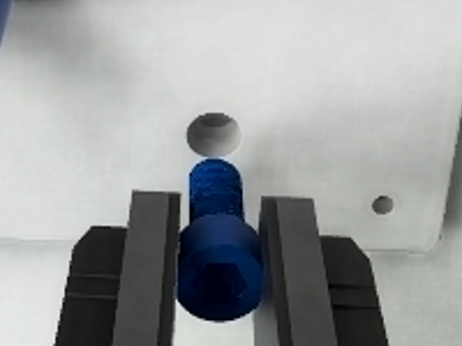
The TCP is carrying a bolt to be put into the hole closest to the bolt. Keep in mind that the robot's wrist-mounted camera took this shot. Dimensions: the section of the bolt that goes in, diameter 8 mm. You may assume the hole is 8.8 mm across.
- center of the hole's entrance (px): (214,136)
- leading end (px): (215,179)
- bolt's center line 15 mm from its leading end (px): (217,231)
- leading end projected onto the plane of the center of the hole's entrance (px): (214,136)
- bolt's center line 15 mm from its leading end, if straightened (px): (216,241)

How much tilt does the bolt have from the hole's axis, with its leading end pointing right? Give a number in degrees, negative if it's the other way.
-1

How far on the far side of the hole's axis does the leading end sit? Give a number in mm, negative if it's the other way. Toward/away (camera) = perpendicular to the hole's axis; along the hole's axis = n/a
0.0

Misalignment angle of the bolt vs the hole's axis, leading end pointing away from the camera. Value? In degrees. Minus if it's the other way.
7
